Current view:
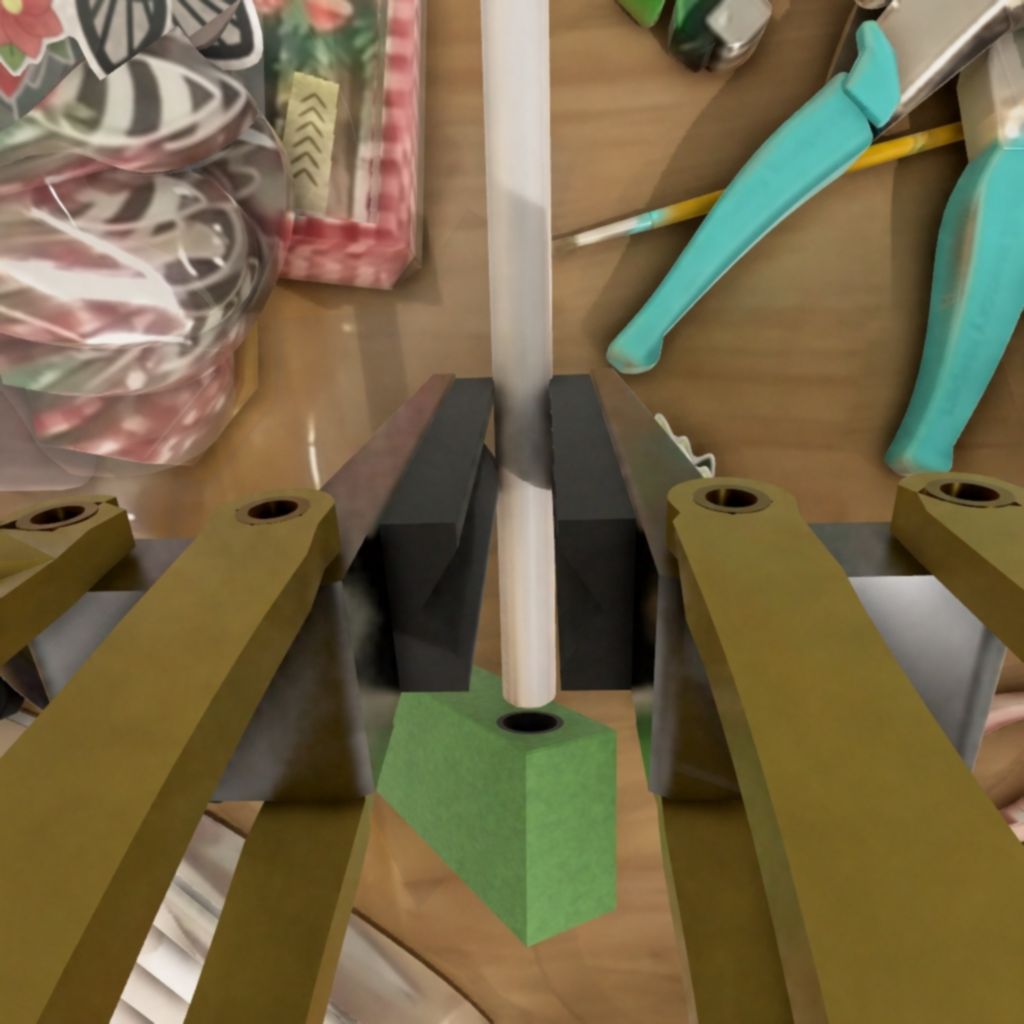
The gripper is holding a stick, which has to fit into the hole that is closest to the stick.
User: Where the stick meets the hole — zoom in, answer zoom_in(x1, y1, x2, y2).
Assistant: zoom_in(410, 510, 750, 850)
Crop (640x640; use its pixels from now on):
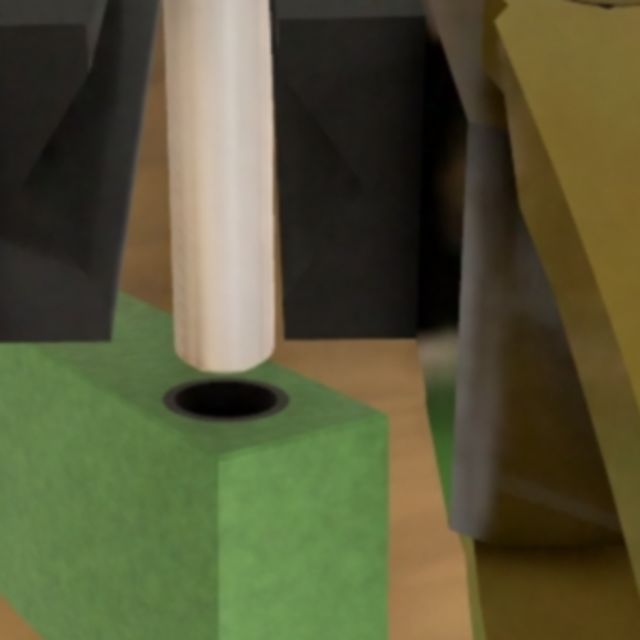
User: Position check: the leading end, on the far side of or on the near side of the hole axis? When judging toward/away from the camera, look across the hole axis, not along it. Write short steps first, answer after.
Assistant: Leading end at [224, 350], hole at [225, 398]
Gap along the axis ≈ 6.8 mm
Pushed straight in, it lands at [225, 411]
Its miss has a component of 12.2 px to the near side
Scale that way ≈ 3.12 px/mm
Offset = 12.2 / 3.12 = 3.9 mm
Answer: near side
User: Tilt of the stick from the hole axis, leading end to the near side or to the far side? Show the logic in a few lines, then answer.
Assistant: If it were straight, the stick would be seen about 73° from end-on
It's seen about 60° from end-on
Its back end leans 73 - 60 = 13° to the near side, so its leading end points to the far side
Answer: far side
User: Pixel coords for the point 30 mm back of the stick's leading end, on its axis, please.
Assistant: [219, 92]
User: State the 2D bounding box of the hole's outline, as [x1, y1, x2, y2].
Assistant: [174, 381, 277, 417]
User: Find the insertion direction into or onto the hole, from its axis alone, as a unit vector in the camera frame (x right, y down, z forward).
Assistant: [0.01, 1.00, 0.04]
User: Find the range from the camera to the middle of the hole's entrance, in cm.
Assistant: 15.5 cm
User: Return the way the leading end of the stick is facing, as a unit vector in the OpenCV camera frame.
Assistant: [0.03, 0.97, 0.26]
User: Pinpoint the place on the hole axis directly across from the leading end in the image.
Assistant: [225, 339]
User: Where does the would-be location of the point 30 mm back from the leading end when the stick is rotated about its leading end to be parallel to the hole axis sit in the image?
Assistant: [223, 79]
